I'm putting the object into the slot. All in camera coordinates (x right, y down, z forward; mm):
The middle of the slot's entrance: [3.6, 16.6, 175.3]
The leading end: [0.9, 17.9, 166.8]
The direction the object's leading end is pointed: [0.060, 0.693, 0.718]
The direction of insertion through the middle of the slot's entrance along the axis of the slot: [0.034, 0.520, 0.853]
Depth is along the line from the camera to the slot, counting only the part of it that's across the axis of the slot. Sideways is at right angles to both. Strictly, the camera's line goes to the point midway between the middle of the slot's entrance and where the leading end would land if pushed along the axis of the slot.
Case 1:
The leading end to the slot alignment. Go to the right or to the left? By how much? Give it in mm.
2.7 mm right
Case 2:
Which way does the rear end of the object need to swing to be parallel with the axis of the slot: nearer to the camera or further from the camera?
Nearer
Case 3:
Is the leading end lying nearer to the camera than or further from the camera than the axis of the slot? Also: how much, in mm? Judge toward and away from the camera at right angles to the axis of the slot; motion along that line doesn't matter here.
5.4 mm nearer
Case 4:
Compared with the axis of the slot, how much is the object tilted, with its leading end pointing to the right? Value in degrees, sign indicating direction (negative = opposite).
1.1
